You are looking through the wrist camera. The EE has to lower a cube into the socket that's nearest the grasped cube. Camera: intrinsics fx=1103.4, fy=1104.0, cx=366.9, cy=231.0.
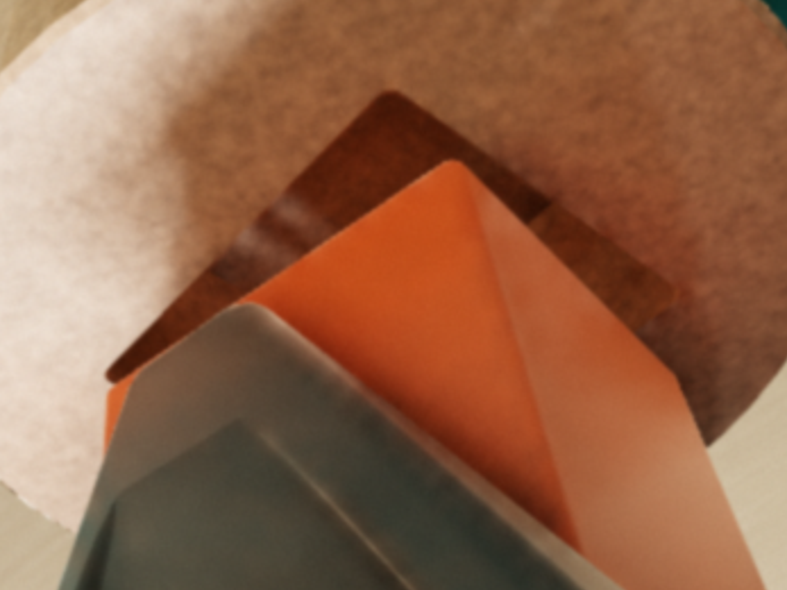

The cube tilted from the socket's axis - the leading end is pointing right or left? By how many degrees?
Right, 1°
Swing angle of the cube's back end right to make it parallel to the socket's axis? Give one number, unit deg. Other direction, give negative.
1
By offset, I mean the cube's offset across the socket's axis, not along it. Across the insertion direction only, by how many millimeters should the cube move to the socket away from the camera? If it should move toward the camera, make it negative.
-2.0 mm
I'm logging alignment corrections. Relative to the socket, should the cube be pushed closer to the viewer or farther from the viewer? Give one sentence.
It should be pushed closer to the viewer.
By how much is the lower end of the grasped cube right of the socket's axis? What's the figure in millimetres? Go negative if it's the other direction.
-0.4
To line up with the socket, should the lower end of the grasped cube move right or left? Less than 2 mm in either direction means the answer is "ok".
ok
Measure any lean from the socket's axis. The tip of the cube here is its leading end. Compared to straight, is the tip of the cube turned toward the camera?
Yes
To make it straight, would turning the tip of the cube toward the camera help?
No
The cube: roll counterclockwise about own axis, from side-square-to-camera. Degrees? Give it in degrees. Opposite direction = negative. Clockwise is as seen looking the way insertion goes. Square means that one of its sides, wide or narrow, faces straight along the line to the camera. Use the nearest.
30
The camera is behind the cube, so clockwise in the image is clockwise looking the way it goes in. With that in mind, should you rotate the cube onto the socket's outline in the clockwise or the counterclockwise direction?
Rotate it in the counterclockwise direction.
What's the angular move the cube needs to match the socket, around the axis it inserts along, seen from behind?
9 degrees counterclockwise
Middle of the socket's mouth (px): (397, 334)
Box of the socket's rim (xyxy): [98, 84, 685, 510]
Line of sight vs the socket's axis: 47°
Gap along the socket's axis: 2.5 mm
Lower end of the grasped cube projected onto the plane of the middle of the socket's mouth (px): (395, 353)
